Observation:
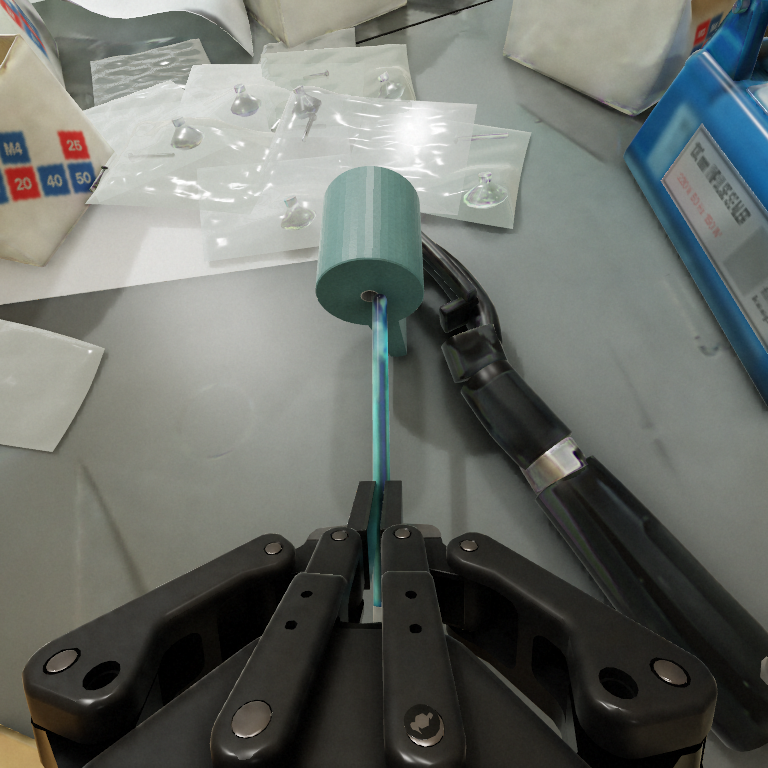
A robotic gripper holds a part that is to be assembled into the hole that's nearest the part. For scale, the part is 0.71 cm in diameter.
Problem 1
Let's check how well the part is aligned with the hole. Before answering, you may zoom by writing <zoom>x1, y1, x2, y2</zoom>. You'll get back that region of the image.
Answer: <zoom>330, 270, 430, 370</zoom>
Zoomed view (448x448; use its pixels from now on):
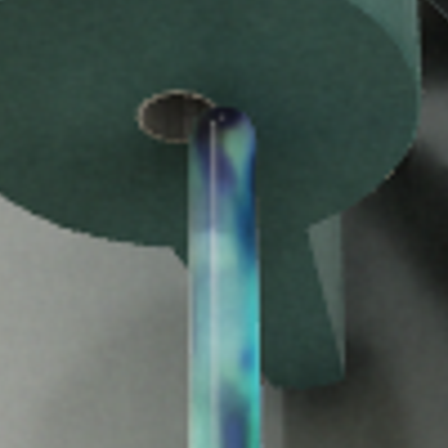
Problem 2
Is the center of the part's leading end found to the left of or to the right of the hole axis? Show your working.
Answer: Leading end at (222,120), hole at (179,117)
Gap along the axis ≈ 0.3 mm
Pushed straight in, it lands at (222,118)
Its miss has a component of 43.1 px to the right
Scale that way ≈ 9.27 px/mm
Offset = 43.1 / 9.27 = 4.6 mm
Answer: right
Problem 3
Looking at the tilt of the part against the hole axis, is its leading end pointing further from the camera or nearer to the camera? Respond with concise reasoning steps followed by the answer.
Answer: If it were straight, the part would be seen about 53° from end-on
It's seen about 58° from end-on
Its back end leans 58 - 53 = 5° further from the camera, so its leading end points nearer to the camera
Answer: nearer
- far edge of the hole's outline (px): (179,140)
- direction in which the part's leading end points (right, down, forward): [-0.01, -0.94, 0.34]
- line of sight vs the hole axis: 53 deg
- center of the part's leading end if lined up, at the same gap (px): (179,120)
